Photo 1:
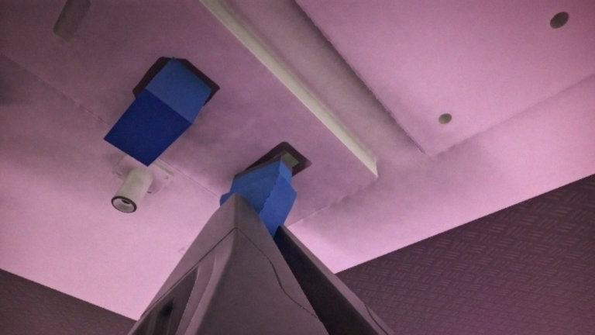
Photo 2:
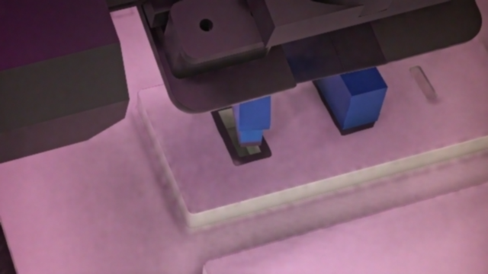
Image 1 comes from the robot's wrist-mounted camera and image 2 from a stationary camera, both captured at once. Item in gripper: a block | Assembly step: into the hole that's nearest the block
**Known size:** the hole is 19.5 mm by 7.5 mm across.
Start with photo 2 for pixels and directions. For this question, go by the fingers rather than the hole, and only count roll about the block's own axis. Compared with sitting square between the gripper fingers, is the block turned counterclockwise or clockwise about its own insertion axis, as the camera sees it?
Clockwise
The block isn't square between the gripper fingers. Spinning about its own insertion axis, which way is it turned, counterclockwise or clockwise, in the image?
clockwise
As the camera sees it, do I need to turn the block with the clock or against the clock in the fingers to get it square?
against
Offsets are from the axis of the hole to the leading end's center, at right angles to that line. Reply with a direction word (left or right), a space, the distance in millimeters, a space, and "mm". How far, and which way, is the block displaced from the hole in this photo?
right 1.5 mm
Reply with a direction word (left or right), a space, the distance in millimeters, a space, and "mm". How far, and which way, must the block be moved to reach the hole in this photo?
left 1.5 mm
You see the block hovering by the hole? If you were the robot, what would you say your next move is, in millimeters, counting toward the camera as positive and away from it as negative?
+2.2 mm
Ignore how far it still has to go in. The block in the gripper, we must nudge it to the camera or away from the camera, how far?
To the camera, 2.2 mm.
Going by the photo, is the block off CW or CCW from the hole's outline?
It's off 12° CW.
